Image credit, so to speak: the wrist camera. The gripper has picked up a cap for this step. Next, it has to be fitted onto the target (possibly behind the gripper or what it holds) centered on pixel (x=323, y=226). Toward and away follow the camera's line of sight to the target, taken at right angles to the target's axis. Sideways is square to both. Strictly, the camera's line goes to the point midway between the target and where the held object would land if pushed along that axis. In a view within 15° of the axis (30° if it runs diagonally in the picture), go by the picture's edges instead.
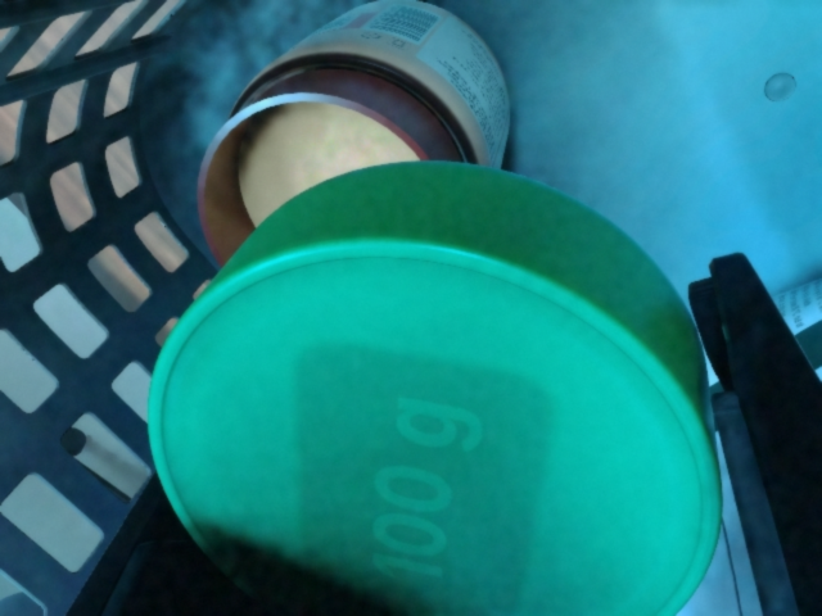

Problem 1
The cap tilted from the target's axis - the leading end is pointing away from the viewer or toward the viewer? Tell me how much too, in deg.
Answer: 1° away
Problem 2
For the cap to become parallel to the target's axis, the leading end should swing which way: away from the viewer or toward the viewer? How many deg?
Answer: 1° toward
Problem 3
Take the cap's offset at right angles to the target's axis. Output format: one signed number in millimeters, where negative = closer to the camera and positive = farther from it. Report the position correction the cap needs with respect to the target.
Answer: 23.0
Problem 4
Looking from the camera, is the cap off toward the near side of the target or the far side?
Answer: Near side
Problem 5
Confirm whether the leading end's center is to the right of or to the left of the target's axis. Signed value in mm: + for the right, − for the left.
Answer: 31.0
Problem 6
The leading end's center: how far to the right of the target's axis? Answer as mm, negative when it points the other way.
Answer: 31.0
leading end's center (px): (444, 396)
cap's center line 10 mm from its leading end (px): (429, 444)
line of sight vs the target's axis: 33°
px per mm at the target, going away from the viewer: 3.9
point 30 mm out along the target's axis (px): (273, 297)
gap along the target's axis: 61.2 mm
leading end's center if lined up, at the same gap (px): (198, 405)
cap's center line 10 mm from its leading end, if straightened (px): (430, 447)
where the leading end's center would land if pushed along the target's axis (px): (497, 207)
